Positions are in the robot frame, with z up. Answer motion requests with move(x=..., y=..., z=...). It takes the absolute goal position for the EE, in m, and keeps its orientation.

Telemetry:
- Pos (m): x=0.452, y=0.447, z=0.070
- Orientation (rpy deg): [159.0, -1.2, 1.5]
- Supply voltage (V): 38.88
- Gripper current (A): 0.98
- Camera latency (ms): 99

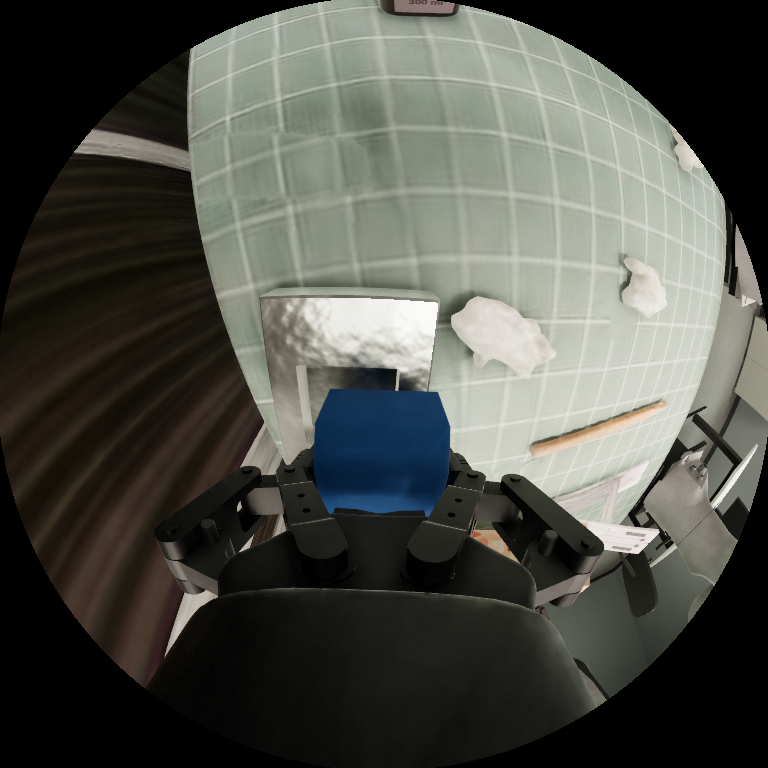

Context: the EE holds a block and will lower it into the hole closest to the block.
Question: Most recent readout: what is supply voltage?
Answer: 38.88 V
